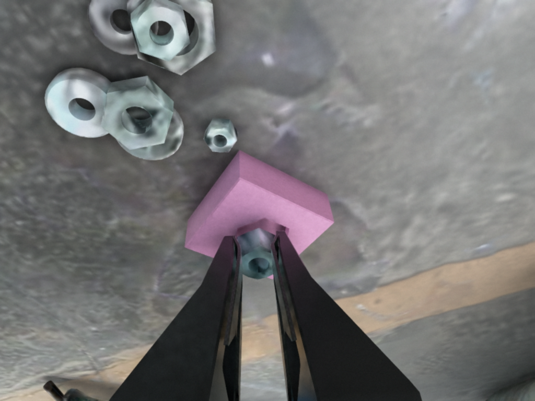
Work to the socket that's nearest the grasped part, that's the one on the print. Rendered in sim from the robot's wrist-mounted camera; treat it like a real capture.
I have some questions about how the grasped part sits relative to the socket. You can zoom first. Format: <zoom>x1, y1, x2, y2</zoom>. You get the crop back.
<zoom>220, 200, 320, 300</zoom>
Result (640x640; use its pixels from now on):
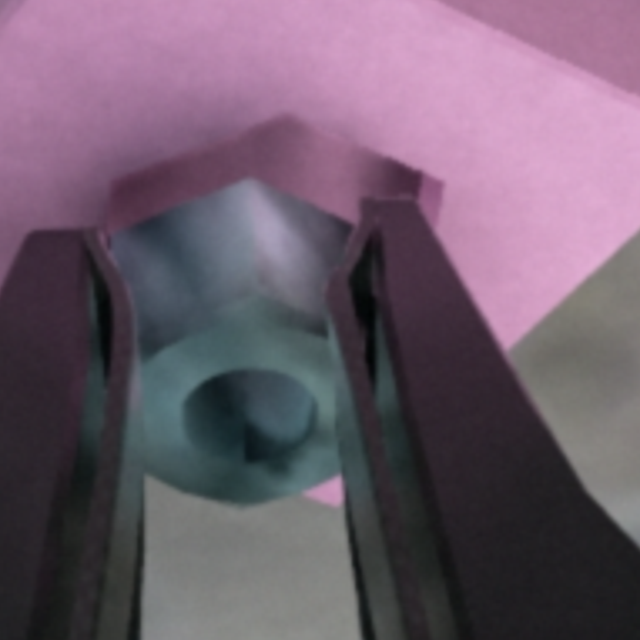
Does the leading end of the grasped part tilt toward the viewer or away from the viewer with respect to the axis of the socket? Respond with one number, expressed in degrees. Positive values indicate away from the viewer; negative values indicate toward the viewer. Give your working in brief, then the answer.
Leading end at (241, 280)
10 mm back along its center line: (248, 403)
If it were straight, that would be at (248, 411)
The difference has a component of 7.6 px toward the viewer
At about 10.83 px/mm, that's 7.6 / 10.83 = 0.7 mm
Its back end leans asin(0.7 / 10) = 4° that way, so its leading end points away from the viewer
So: 4
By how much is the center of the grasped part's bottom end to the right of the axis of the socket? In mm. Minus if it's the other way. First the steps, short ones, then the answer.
Leading end at (241, 280), socket at (270, 247)
Gap along the axis ≈ 2.6 mm
Pushed straight in, it lands at (240, 248)
Its miss has a component of 30.7 px to the left
Scale that way ≈ 16.29 px/mm
Offset = 30.7 / 16.29 = 1.9 mm
So: -1.9
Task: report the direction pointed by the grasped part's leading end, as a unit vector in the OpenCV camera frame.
[-0.06, -0.62, 0.78]
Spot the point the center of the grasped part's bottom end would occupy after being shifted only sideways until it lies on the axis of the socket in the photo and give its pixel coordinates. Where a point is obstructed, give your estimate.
(272, 280)
